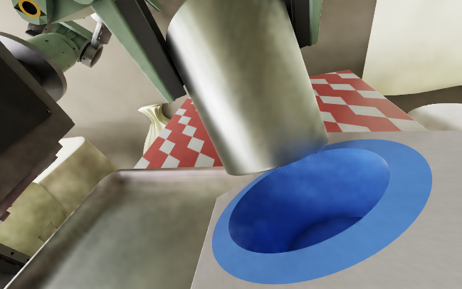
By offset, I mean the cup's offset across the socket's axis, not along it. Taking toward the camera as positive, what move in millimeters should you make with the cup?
19 mm
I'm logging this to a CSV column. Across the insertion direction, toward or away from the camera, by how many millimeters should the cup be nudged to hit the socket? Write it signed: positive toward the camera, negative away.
19
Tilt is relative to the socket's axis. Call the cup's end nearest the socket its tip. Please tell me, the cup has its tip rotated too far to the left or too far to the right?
Too far to the left.
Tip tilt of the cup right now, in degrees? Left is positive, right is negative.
+10°
